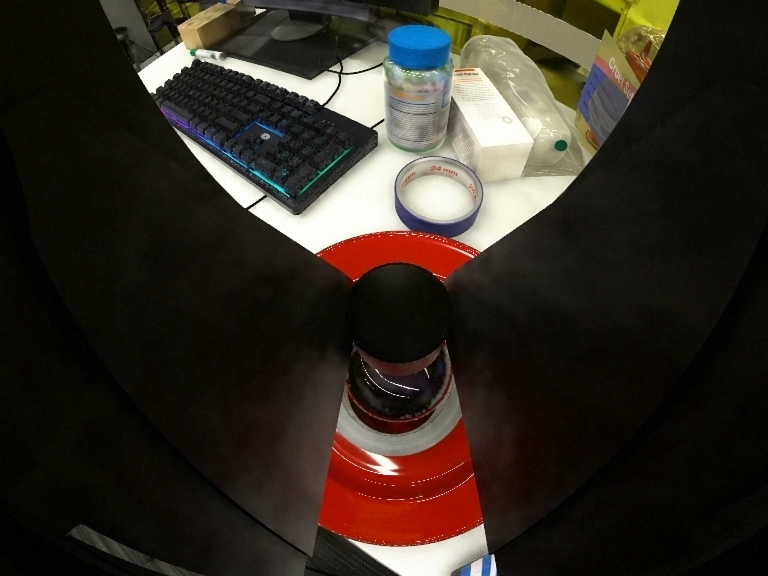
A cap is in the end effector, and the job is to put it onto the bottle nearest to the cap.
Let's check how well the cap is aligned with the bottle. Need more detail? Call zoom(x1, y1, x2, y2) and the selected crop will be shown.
zoom(310, 270, 470, 430)
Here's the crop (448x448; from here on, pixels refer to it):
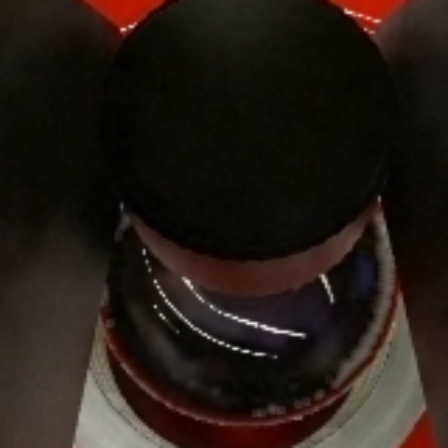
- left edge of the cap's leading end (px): (122, 173)

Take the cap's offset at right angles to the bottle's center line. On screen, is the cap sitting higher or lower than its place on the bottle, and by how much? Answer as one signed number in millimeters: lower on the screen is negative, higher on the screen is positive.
-2.7 mm
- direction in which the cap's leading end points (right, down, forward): [0.04, 0.39, 0.92]

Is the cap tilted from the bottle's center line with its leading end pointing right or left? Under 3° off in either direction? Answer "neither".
neither
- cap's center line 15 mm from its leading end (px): (250, 126)
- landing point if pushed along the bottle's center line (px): (246, 252)
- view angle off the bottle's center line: 12°
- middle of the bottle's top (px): (248, 234)
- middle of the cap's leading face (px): (250, 172)
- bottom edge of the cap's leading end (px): (251, 299)
